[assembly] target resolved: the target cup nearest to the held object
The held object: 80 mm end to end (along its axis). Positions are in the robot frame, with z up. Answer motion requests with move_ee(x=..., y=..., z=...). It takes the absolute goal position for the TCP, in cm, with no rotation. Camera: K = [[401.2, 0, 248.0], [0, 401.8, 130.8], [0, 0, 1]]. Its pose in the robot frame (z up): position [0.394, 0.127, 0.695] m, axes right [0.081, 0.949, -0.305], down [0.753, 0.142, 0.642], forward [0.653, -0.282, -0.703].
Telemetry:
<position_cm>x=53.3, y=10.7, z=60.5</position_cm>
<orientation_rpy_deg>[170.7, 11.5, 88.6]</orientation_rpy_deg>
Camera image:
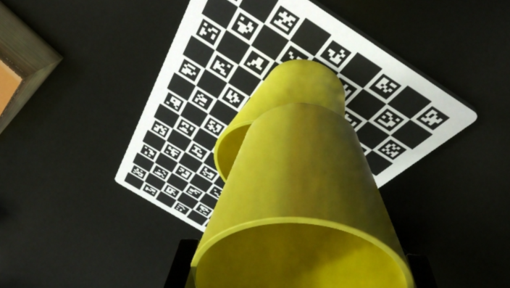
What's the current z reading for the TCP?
60.5
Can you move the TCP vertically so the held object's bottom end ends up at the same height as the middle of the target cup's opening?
move_ee(x=53.3, y=10.7, z=59.8)
